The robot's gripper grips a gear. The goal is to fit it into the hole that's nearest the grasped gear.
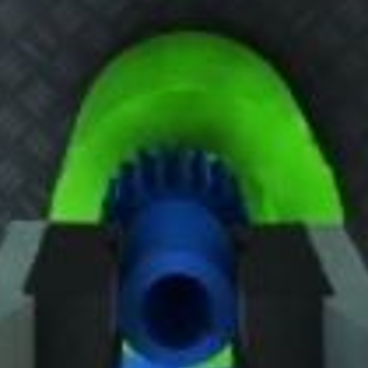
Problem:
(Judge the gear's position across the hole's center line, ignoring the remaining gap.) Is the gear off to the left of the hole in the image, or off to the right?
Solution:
It's off to the left.

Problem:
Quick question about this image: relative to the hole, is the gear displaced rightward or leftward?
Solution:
It's displaced leftward.

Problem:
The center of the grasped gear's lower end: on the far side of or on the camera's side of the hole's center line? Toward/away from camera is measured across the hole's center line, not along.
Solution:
Camera's side

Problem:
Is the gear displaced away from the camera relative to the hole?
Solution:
No

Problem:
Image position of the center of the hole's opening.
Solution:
(196, 231)

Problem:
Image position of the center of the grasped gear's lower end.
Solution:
(174, 209)

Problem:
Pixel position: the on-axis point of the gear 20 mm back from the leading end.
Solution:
(176, 308)

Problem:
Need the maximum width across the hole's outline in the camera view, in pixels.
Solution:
162 px

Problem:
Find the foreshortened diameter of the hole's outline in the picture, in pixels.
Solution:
155 px

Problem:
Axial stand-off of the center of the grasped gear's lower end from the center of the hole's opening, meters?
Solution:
0.006 m

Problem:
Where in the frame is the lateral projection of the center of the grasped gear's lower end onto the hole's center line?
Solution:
(198, 258)

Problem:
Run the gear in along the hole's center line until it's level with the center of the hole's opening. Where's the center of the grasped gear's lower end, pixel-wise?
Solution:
(173, 186)

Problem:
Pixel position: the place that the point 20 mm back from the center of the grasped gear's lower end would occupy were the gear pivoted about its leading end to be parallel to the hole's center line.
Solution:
(176, 310)
